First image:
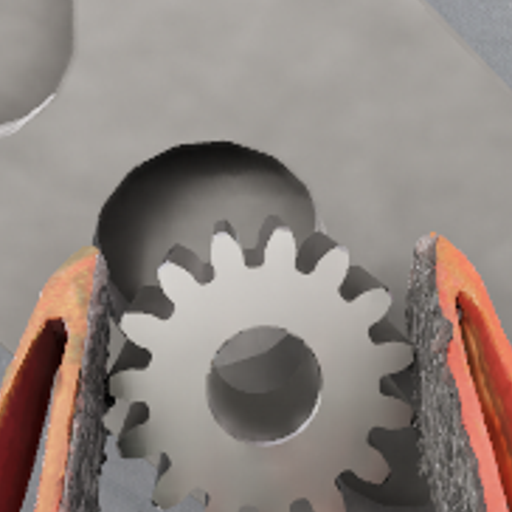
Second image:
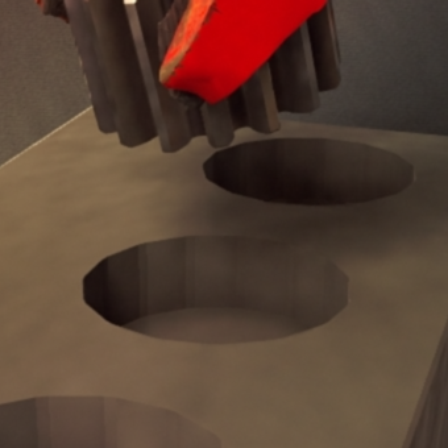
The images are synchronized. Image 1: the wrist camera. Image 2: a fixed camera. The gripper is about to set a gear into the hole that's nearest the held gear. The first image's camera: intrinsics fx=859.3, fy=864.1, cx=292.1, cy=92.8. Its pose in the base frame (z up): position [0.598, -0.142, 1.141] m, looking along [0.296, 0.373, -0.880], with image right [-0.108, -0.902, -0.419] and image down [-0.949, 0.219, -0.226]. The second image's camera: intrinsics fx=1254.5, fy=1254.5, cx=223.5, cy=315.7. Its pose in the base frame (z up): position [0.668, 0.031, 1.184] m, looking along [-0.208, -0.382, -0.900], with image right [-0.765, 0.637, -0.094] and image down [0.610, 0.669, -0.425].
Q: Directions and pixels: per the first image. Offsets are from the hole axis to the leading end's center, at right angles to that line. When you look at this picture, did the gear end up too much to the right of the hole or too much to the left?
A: right
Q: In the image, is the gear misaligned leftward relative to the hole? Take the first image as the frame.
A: No
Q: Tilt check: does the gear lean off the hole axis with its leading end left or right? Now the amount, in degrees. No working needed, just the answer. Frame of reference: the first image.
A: 1° right
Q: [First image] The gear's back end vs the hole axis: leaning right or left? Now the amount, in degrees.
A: 1° left
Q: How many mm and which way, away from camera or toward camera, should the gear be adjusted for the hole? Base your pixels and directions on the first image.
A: 4.1 mm toward the camera.
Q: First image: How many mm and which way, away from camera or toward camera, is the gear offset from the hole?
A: 4.1 mm away from the camera.
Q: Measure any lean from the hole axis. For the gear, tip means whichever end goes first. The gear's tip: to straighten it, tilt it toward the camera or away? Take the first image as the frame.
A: Toward, by 15°.
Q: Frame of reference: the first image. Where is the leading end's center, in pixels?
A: (257, 345)
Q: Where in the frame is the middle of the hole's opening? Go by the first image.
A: (210, 256)
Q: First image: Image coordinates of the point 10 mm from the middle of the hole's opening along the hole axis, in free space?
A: (212, 275)
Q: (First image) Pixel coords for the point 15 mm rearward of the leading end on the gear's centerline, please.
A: (261, 367)
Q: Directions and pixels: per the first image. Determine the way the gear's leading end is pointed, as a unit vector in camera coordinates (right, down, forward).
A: [-0.08, 0.08, 0.99]
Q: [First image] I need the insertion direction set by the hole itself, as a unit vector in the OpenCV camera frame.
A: [-0.13, -0.18, 0.98]
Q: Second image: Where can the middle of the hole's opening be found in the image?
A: (217, 284)
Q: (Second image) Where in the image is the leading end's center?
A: (218, 92)
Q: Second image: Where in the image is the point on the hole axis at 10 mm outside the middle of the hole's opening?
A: (217, 230)
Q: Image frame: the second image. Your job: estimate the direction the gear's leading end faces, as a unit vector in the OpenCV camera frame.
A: [0.20, 0.81, 0.55]
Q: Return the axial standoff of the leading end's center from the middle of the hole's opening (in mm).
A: 32.0
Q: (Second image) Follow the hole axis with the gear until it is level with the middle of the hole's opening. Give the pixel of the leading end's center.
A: (217, 268)
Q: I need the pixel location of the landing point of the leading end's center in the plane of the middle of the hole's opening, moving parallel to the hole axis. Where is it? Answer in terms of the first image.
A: (243, 270)
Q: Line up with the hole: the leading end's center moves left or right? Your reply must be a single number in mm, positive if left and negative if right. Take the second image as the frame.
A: +0.1
